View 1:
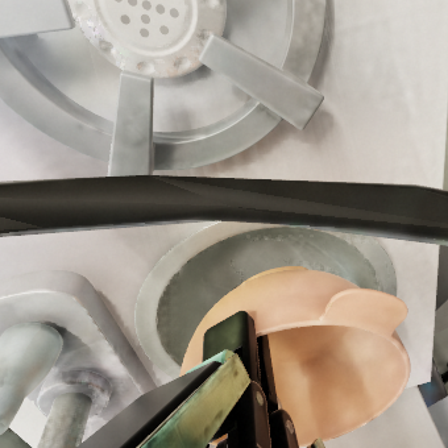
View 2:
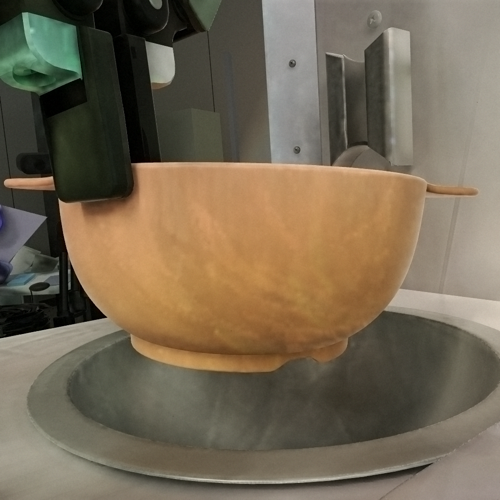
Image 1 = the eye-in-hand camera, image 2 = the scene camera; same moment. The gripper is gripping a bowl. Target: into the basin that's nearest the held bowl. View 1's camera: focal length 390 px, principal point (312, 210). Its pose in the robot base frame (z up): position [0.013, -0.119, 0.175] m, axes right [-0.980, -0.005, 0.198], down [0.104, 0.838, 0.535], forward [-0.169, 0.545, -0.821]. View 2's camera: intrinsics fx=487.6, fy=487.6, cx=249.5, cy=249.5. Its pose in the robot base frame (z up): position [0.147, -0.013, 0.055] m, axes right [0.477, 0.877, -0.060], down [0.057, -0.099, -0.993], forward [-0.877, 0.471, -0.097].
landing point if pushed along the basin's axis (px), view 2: (240, 353)
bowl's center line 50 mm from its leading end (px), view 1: (298, 385)
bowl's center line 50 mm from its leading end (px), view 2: (241, 198)
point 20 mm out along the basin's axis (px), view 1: (279, 343)
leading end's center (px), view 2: (239, 339)
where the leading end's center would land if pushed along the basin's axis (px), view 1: (284, 302)
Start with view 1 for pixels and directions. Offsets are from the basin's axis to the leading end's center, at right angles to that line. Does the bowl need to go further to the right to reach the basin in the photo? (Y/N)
N
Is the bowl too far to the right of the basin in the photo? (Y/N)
Y
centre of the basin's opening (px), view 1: (275, 317)
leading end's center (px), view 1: (285, 308)
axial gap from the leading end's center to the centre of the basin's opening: 5.2 mm
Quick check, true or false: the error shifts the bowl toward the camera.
True
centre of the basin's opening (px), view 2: (279, 351)
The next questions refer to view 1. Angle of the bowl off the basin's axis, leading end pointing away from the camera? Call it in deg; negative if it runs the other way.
-4.3
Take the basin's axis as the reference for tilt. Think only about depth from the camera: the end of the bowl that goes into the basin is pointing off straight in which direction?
Toward the camera
